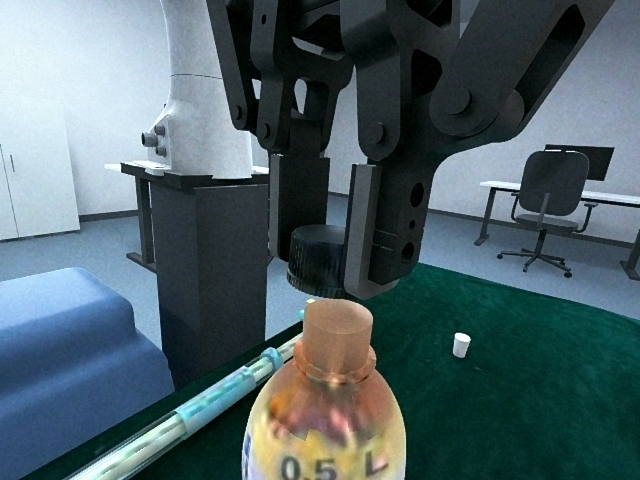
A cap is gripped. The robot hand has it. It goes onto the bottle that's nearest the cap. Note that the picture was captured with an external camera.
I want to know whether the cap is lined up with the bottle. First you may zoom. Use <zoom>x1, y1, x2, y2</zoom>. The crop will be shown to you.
<zoom>240, 200, 400, 360</zoom>
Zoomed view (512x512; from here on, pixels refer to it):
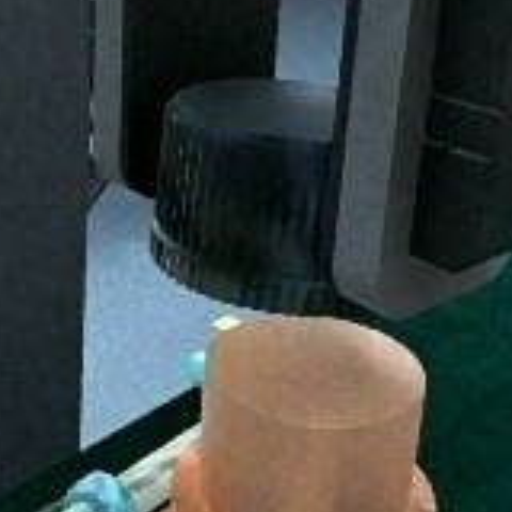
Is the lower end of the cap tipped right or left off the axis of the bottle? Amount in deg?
1.3° left
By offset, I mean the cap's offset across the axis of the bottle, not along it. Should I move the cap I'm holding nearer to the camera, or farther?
I should move it nearer.
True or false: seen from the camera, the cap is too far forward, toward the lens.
False
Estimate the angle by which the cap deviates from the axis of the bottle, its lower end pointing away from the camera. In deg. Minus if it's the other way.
-1.8
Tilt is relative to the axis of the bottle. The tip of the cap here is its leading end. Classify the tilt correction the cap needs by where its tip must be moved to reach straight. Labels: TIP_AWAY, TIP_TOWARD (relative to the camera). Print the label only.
TIP_AWAY
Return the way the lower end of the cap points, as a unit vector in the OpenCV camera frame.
[-0.10, 0.96, 0.25]
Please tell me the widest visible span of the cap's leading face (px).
276
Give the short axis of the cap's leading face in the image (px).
103
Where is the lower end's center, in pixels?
(286, 257)
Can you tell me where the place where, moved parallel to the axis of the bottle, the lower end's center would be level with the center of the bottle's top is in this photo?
(277, 355)
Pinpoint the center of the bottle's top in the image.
(314, 365)
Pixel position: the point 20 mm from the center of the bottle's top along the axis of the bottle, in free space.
(331, 196)
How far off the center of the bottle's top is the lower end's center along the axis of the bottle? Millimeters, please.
12.0 mm
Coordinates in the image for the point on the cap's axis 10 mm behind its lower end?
(296, 170)
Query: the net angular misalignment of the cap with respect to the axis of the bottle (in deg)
2.2
